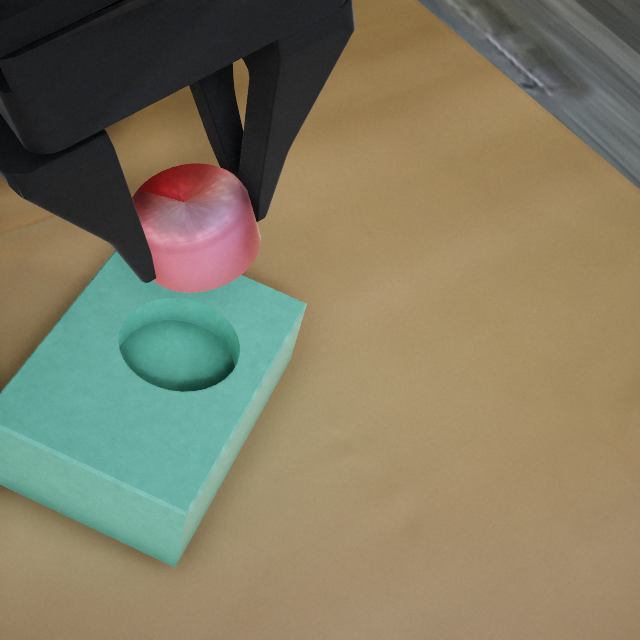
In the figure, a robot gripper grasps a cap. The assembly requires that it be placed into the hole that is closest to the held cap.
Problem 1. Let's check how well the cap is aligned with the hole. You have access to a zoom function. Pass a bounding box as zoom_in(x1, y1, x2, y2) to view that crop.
zoom_in(30, 180, 300, 450)
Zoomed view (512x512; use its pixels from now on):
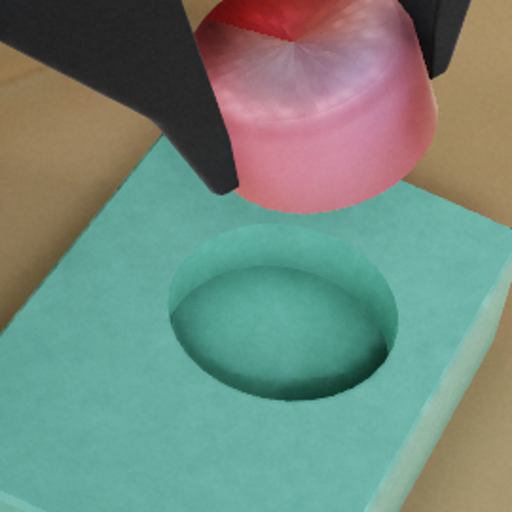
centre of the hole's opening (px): (284, 309)
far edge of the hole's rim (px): (298, 223)
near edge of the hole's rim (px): (268, 401)
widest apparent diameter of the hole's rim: 231 px
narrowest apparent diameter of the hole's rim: 174 px
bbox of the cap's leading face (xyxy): [213, 47, 437, 213]
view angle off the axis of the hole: 39°
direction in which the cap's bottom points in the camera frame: [0.15, 0.62, 0.77]
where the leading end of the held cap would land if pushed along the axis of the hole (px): (302, 256)
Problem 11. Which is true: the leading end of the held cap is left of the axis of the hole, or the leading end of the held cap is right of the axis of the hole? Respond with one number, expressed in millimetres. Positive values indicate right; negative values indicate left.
+1
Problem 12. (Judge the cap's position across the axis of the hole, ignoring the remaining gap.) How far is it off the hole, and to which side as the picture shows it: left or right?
1 mm to the right
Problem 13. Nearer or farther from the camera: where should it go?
nearer
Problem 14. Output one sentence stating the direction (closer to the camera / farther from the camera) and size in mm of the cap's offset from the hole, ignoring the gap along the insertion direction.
The cap is 11 mm farther from the camera.
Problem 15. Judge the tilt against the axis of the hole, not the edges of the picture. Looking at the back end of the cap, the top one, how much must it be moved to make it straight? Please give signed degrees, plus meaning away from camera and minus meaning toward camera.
+3°
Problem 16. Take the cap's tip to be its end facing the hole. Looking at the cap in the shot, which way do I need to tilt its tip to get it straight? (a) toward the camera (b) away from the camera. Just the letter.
a
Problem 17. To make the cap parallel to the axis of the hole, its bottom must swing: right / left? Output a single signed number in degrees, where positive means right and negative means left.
-20
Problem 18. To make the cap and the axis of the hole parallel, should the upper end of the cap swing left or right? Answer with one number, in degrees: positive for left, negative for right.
-20
